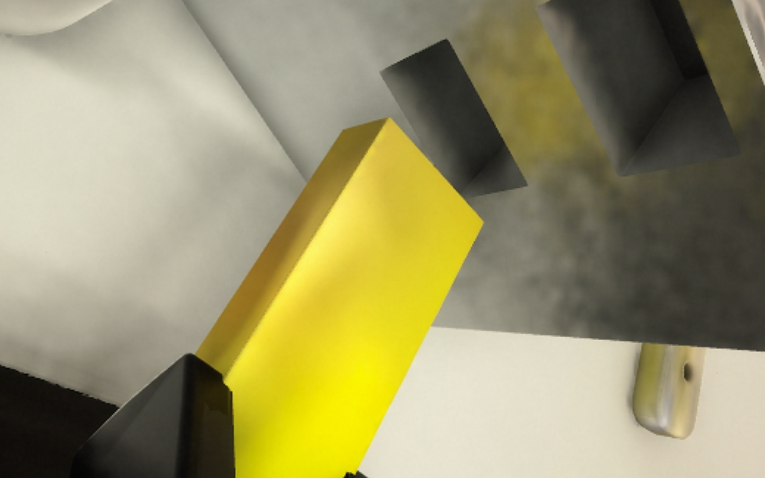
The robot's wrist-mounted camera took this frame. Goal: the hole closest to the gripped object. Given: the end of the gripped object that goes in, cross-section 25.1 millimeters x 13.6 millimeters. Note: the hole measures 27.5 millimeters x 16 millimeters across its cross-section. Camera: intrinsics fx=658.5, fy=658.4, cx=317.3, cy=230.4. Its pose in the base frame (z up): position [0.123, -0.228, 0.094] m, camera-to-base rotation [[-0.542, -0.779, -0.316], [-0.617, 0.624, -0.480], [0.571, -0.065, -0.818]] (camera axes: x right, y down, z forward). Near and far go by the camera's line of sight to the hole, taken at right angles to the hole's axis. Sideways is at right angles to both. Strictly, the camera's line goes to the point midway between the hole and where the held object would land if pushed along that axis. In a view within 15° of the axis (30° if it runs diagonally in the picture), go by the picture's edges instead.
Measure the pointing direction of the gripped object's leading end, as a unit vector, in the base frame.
[0.23, -0.97, 0.04]
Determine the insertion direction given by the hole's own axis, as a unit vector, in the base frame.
[0.00, -1.00, 0.00]
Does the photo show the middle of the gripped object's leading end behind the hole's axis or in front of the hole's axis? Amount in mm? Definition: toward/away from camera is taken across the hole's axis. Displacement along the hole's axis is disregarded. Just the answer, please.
behind, 4.0 mm
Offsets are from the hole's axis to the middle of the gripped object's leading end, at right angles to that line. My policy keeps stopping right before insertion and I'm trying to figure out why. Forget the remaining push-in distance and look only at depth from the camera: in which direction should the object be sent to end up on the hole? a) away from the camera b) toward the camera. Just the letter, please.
b
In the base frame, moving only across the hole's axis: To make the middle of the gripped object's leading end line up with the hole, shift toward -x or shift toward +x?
+x
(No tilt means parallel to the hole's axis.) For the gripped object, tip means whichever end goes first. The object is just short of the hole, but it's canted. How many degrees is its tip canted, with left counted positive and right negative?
+11°
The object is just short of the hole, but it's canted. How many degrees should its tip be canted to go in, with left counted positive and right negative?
-11°
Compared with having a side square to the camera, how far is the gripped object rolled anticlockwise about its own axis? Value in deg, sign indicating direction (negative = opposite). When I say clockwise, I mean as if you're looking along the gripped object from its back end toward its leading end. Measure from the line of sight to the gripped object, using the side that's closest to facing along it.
-32
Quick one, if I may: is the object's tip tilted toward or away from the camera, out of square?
Toward
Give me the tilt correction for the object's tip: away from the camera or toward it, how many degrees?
Away from the camera, 8°
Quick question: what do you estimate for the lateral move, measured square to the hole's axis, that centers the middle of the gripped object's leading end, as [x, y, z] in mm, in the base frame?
[2.2, 0.0, 3.4]
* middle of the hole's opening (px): [451, 127]
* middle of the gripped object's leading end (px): [414, 172]
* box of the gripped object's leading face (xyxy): [339, 110, 490, 222]
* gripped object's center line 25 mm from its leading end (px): [338, 301]
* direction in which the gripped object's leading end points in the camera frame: [0.50, -0.79, 0.36]
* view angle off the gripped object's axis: 60°
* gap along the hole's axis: 8.6 mm
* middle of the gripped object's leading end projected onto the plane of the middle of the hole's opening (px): [443, 142]
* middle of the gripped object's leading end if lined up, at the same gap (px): [423, 158]
